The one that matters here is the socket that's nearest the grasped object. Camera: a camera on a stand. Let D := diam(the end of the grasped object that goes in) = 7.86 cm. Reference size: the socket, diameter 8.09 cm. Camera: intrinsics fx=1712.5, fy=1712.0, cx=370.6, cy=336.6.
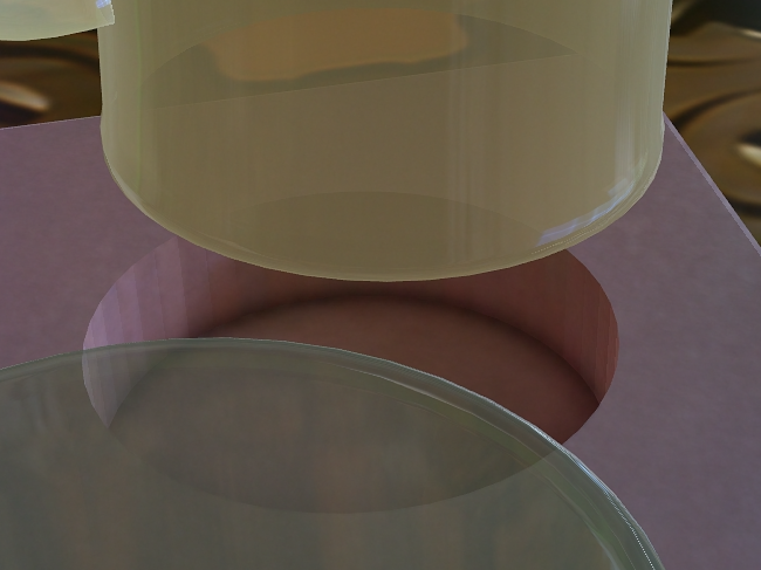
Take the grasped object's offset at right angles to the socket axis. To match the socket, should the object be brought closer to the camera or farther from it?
Closer

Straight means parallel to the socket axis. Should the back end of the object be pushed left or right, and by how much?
Left, 2°

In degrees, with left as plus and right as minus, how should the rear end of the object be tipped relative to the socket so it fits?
+2°

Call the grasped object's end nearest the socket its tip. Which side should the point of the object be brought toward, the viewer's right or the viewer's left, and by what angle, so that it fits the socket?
The viewer's right, 2°

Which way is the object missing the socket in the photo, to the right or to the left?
It's missing it to the right.
